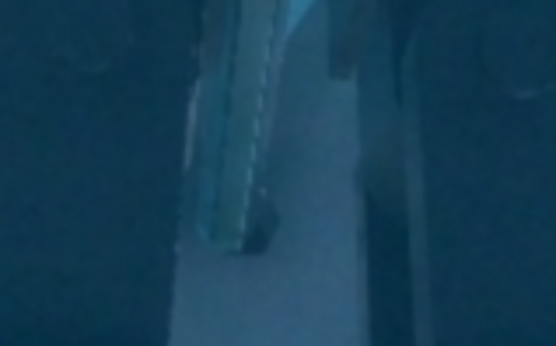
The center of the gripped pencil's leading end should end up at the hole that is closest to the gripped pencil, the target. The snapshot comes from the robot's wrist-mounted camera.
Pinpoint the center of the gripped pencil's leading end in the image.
(225, 226)
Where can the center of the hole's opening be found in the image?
(243, 219)
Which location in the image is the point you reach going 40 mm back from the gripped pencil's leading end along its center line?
(247, 54)
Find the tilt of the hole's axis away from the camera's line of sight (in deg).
14.7°
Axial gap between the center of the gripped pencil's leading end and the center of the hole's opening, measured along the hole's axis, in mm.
Can't tell exactly when looking along the axis: roughly 0 to 12 mm. A look from the side would settle it.
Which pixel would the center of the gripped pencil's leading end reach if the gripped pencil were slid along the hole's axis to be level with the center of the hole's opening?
(224, 230)
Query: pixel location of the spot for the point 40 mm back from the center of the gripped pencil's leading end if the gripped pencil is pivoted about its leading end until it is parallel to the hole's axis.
(243, 135)
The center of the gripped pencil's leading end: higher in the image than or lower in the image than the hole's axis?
lower
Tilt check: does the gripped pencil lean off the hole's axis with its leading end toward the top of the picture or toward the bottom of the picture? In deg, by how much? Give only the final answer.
down, 14.8°
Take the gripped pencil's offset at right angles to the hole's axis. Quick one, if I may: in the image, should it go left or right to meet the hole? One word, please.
right
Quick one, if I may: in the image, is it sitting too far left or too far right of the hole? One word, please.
left
